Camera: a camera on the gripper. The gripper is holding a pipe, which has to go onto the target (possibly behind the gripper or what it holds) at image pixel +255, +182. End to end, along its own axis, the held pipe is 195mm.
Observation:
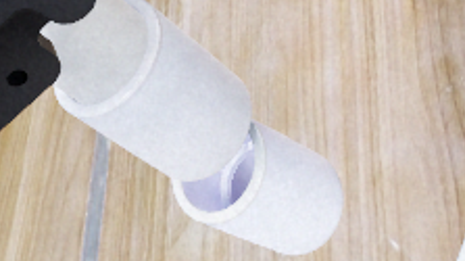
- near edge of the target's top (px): (290, 199)
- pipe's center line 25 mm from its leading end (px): (147, 85)
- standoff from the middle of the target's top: 37.8 mm
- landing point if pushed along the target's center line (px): (277, 161)

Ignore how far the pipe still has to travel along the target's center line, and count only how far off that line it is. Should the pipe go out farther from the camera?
Yes

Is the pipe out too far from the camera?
No

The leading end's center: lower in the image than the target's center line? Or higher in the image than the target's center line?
higher

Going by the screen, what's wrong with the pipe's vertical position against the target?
It's high

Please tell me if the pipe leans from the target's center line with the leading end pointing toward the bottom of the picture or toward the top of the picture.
down

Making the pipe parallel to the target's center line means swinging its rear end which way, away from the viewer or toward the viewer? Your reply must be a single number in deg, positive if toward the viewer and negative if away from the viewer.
-1.3
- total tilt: 6.9°
